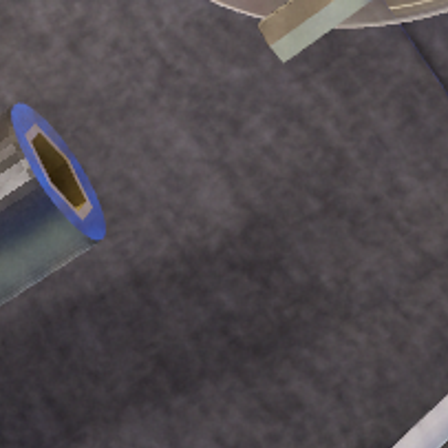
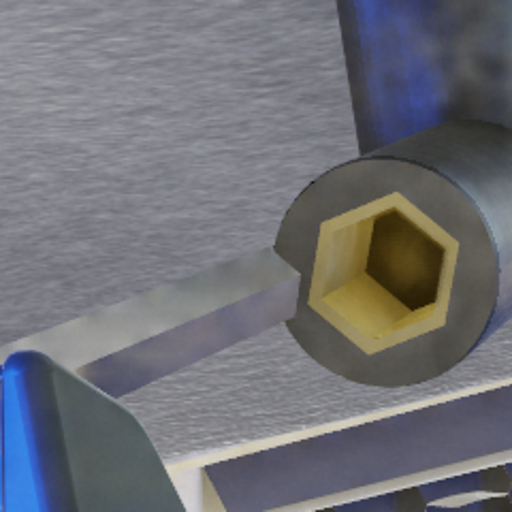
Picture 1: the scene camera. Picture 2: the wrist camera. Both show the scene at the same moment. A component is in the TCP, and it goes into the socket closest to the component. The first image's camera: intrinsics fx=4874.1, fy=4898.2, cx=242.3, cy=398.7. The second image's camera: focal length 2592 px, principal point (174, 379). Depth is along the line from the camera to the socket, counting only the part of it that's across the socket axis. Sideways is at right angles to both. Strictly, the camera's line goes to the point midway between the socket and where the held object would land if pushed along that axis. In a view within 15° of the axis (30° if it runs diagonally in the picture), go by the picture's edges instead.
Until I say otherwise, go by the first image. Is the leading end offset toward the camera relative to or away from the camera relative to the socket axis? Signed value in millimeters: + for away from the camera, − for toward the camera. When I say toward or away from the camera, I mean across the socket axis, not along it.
3.1

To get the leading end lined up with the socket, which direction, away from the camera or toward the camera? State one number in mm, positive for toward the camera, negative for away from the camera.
3.1

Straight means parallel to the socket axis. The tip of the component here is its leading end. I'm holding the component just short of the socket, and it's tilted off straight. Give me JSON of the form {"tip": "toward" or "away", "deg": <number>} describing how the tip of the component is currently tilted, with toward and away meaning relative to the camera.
{"tip": "toward", "deg": 3}

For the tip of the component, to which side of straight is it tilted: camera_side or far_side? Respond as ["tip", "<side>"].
["tip", "camera_side"]
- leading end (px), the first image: (271, 42)
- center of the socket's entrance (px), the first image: (58, 171)
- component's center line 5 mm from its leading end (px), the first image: (309, 15)
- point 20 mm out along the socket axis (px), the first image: (212, 72)
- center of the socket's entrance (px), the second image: (382, 273)
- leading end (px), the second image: (263, 288)
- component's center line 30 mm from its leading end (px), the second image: (77, 365)
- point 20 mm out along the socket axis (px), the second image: (315, 315)
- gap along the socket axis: 26.3 mm
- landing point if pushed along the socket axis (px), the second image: (359, 236)
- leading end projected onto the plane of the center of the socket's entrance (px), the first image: (69, 173)
